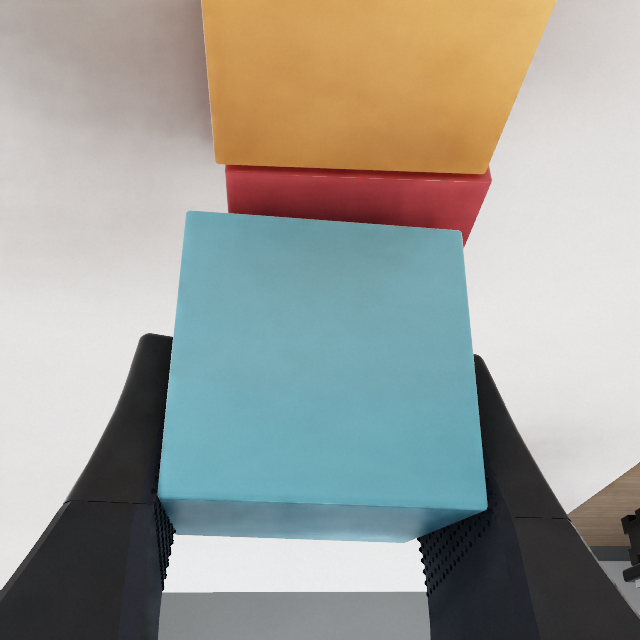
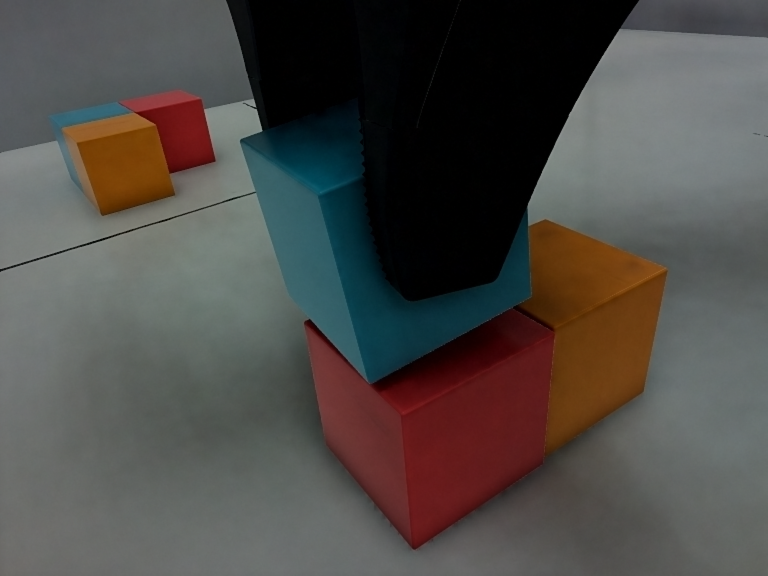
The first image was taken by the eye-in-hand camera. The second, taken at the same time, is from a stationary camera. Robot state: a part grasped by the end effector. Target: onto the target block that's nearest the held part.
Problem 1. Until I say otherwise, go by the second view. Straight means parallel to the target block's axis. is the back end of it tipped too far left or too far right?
left
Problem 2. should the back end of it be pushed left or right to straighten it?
right
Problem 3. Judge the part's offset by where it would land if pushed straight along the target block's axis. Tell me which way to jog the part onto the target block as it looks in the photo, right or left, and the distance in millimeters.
Right, 4.3 millimeters
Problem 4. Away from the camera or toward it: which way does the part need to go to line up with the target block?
toward
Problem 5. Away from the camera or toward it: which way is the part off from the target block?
away
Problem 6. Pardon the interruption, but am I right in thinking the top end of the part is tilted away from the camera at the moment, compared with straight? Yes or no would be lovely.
No
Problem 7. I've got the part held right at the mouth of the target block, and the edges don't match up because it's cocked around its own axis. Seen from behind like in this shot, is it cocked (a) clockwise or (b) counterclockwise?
a
